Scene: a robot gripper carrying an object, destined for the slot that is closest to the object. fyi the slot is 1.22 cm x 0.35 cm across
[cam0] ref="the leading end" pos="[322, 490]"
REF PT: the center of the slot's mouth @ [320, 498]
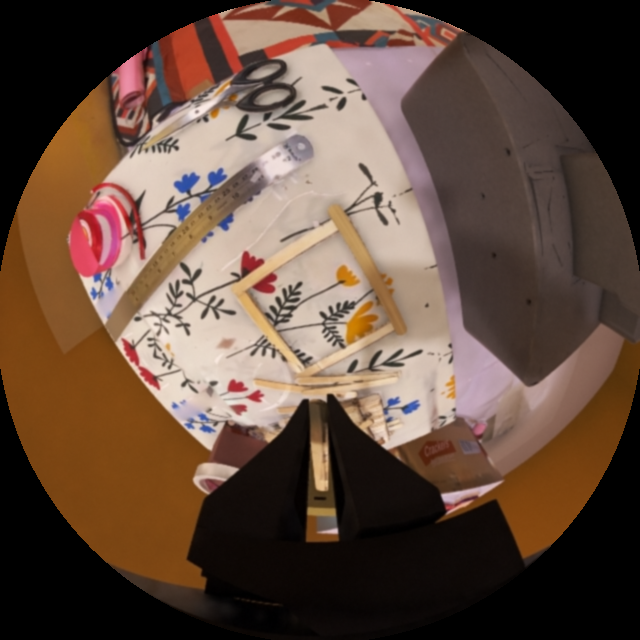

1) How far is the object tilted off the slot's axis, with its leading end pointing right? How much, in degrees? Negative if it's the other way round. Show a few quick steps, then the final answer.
Leading end at [322, 490]
50 mm back along its center line: [320, 466]
If it were straight, that would be at [331, 464]
The difference has a component of 9.1 px left
At about 1.41 px/mm, that's 9.1 / 1.41 = 6.5 mm
Its tail end leans asin(6.5 / 50) = 7° that way, so its leading end points right
So: +7
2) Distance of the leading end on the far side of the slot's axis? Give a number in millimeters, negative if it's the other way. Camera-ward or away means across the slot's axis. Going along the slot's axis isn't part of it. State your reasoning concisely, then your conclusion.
Leading end at [322, 490], slot at [320, 498]
Gap along the axis ≈ 30.2 mm
Pushed straight in, it lands at [318, 500]
Its miss has a component of 2.9 px toward the camera
Scale that way ≈ 0.87 px/mm
Offset = 2.9 / 0.87 = 3.3 mm
So: -3.3
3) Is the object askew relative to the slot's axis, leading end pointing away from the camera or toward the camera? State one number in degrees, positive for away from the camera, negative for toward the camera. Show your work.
Leading end at [322, 490]
50 mm back along its center line: [320, 466]
If it were straight, that would be at [331, 464]
The difference has a component of 4.7 px toward the camera
At about 1.16 px/mm, that's 4.7 / 1.16 = 4.1 mm
Its tail end leans asin(4.1 / 50) = 5° that way, so its leading end points away from the camera
So: +5
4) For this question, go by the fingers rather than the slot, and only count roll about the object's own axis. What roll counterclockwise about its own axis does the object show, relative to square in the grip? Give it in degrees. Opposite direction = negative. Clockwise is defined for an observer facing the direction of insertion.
-11
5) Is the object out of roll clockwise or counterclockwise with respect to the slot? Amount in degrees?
clockwise, 9 degrees
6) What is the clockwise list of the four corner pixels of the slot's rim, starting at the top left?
[314, 496], [326, 497], [326, 500], [313, 499]
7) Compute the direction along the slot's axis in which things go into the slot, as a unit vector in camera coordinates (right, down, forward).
[-0.12, 0.91, 0.40]
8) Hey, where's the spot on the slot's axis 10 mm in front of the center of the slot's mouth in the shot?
[321, 495]
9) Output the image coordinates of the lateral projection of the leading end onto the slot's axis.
[324, 487]
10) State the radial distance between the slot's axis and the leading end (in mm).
3.5 mm
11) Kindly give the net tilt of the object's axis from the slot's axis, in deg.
9 degrees
